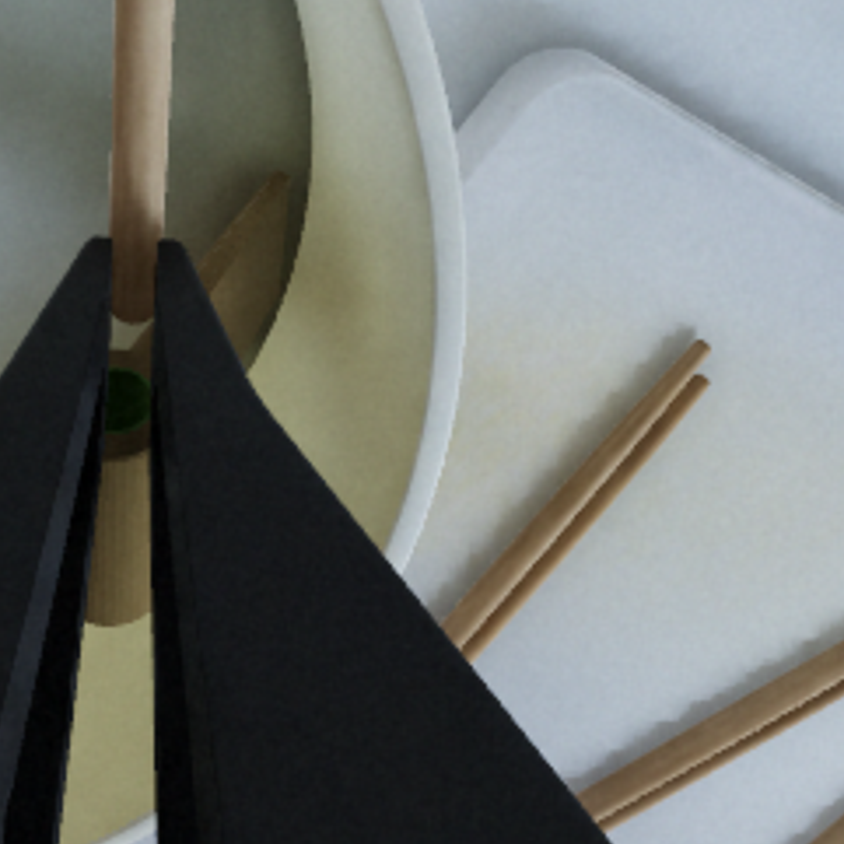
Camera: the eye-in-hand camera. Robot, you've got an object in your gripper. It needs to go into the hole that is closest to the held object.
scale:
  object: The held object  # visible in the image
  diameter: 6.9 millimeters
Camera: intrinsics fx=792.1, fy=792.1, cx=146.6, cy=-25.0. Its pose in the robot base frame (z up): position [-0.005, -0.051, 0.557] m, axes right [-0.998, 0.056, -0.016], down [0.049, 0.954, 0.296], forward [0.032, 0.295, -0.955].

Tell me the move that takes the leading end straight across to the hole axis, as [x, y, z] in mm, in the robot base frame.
[2.3, -0.2, -0.1]
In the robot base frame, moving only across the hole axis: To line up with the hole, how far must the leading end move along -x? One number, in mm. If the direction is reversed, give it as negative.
-2
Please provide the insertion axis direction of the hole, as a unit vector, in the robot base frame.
[0.08, 1.00, 0.00]
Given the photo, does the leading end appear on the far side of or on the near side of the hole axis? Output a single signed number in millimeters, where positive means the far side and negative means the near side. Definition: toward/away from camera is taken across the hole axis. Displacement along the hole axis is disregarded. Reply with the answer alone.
0
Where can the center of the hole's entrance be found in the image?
[113, 398]
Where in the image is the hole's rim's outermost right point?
[152, 399]
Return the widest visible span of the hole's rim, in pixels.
76
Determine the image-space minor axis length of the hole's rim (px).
61
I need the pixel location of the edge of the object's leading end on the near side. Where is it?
[133, 328]
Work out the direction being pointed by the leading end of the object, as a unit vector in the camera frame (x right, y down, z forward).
[-0.03, 0.95, 0.30]
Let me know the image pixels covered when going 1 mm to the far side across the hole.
5.9
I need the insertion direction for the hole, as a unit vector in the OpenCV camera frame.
[-0.03, 0.95, 0.30]
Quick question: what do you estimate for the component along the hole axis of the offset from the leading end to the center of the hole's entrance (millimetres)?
15
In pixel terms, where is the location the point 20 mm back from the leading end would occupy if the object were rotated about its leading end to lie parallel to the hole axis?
[136, 176]
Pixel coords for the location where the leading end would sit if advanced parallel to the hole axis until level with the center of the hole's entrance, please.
[130, 399]
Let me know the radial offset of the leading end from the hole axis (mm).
2
